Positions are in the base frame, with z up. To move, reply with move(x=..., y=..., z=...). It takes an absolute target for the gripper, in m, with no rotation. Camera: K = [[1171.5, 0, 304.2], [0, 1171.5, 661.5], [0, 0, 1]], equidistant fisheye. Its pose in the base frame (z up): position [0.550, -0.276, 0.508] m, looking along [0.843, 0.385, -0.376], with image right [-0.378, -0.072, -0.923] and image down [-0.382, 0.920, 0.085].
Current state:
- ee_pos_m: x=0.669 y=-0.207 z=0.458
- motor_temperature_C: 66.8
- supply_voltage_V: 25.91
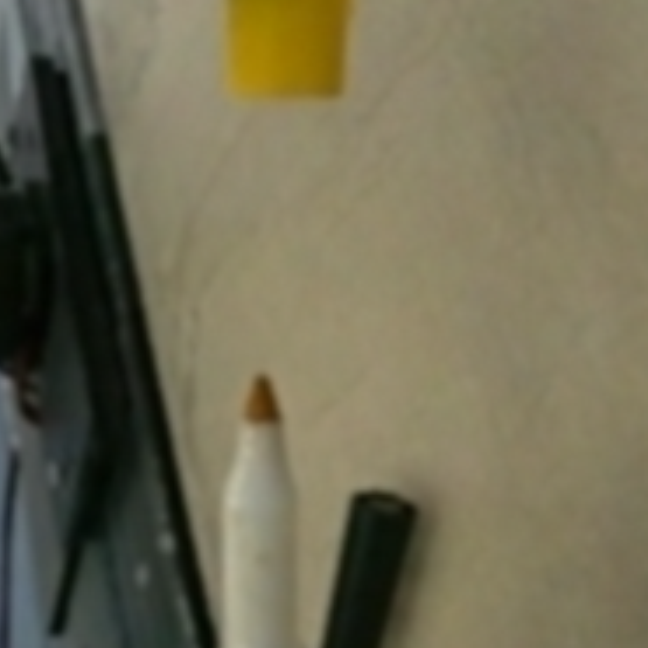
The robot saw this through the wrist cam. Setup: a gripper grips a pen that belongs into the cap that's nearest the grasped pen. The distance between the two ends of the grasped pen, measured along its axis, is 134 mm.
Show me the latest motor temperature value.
66.8 C
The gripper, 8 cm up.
move(x=0.669, y=-0.207, z=0.538)
